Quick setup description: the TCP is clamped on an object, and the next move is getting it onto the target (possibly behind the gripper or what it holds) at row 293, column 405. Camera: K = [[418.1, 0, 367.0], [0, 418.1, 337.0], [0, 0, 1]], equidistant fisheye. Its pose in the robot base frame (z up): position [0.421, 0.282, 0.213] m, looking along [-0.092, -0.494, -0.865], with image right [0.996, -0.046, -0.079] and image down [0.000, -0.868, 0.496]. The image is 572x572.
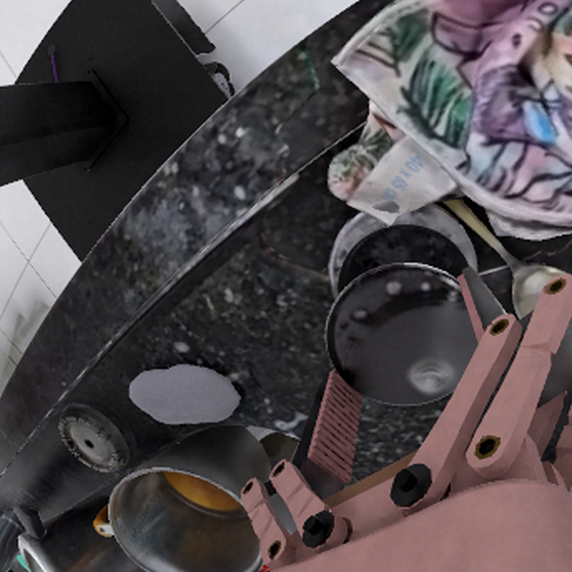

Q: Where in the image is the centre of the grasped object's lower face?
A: (405, 338)
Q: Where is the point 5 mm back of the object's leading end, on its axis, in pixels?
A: (405, 344)
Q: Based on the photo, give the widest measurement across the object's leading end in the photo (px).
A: 158 px
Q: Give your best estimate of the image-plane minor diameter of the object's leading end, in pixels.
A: 139 px
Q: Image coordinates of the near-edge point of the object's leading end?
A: (405, 262)
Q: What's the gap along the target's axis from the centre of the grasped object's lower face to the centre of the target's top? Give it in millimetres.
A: 34 mm
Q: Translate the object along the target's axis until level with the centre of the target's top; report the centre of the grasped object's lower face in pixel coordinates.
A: (405, 304)
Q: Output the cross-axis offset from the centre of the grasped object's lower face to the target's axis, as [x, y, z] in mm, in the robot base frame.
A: [0.1, 6.3, 0.0]
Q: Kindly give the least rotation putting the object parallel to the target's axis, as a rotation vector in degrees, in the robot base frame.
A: [1, -1, 0]
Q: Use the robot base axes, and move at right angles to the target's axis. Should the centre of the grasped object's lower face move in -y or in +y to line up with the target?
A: +y
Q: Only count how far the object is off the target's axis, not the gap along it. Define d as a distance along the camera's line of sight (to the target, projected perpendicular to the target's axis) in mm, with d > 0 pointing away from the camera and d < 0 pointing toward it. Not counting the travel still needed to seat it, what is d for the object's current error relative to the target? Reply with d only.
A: 6
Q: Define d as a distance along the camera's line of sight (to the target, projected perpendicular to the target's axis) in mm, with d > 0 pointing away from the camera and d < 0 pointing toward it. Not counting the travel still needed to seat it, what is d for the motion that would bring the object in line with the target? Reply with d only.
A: -6
